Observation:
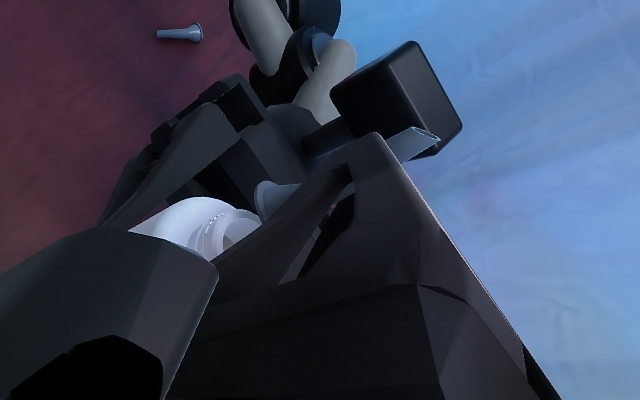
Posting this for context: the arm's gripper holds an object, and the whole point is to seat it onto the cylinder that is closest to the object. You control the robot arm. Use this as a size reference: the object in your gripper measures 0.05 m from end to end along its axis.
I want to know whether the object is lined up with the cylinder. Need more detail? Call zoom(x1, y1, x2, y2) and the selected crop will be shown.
zoom(160, 50, 460, 350)
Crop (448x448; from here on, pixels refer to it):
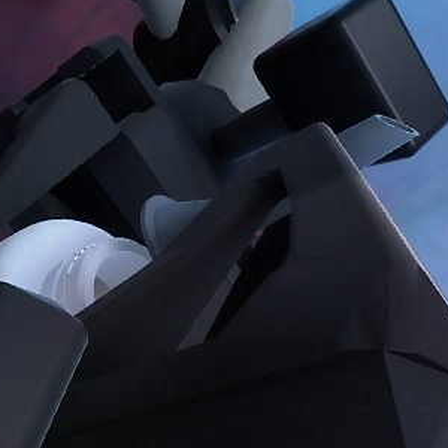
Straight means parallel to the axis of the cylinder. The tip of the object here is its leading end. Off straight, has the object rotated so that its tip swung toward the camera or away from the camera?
Toward the camera
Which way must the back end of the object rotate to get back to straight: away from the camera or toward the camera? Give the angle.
Toward the camera, 14.3°
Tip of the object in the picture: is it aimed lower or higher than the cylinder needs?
lower
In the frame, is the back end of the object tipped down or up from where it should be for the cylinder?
up
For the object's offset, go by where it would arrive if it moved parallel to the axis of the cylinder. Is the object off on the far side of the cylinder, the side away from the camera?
Yes
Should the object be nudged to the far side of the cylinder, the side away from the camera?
No
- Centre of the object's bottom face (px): [179, 248]
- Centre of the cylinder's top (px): [133, 297]
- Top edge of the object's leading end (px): [152, 197]
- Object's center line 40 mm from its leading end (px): [359, 146]
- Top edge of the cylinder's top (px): [108, 237]
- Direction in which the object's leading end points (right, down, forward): [-0.81, 0.46, 0.36]
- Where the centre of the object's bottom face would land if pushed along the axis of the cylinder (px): [150, 261]
